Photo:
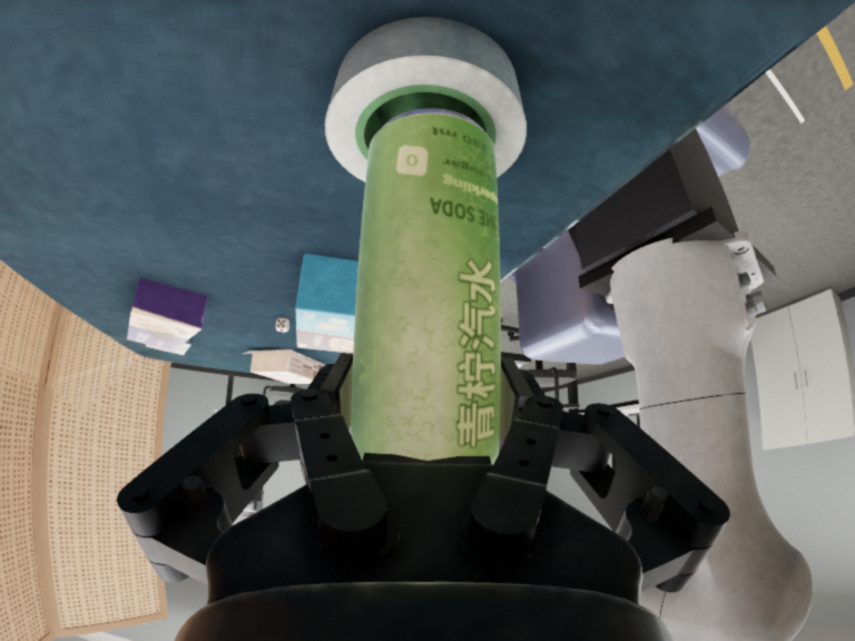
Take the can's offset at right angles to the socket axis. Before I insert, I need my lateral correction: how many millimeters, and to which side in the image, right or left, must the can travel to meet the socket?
3 mm, left
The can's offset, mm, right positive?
3 mm
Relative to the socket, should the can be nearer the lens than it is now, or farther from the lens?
Farther
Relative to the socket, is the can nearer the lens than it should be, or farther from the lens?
Nearer
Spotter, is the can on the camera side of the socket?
Yes
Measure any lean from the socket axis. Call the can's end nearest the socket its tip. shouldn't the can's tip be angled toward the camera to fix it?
no
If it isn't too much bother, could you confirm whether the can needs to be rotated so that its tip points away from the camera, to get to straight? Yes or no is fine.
Yes
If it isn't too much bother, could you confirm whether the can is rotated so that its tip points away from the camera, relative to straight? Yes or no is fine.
No
